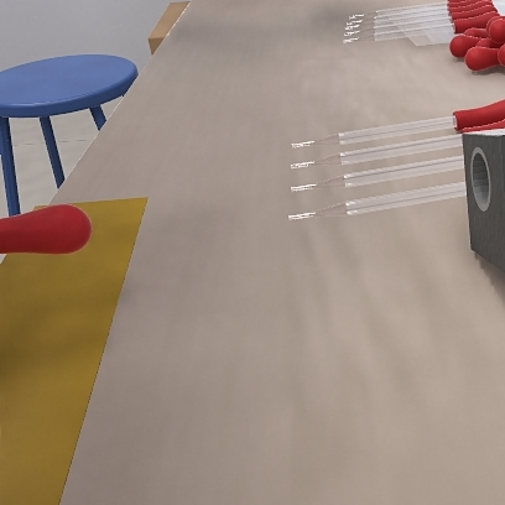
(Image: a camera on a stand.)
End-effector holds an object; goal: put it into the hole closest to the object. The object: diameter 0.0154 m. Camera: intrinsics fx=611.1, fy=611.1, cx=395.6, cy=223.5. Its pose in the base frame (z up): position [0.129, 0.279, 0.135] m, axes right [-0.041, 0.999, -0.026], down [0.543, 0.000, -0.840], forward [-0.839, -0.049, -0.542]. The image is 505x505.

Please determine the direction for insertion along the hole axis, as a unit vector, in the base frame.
[-0.23, 0.97, 0.00]
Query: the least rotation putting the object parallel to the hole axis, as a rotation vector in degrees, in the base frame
[7, 2, -11]
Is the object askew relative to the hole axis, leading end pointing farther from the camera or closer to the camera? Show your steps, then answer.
Leading end at (91, 226)
20 mm back along its center line: (18, 234)
If it were straight, that would be at (23, 234)
The difference has a component of 6.9 px closer to the camera
At about 1.51 px/mm, that's 6.9 / 1.51 = 4.6 mm
Its tail end leans asin(4.6 / 20) = 13° that way, so its leading end points farther from the camera
=> farther
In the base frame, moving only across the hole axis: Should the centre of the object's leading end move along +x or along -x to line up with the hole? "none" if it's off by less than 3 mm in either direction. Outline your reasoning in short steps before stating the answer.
Move down in the image ≈ -0.2 mm, along [0.49, 0.12, -0.87]
Move farther from the camera ≈ -0.5 mm, along [-0.84, -0.20, -0.50]
x: -0.2 × 0.49 + -0.5 × -0.84 = 0.3 mm
=> none
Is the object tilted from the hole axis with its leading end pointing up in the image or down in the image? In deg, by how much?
0°
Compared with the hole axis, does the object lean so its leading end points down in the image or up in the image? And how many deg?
0°
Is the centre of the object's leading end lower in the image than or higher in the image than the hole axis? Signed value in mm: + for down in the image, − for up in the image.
0.2
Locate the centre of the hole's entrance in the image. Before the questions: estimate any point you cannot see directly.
(480, 179)
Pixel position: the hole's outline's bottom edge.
(483, 205)
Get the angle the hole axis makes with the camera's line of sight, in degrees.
73
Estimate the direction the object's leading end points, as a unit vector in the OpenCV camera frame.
[0.92, -0.13, 0.37]
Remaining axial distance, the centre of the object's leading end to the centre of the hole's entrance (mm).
125.9 mm
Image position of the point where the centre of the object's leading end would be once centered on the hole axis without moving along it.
(91, 225)
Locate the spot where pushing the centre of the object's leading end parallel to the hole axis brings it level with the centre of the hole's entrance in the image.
(479, 179)
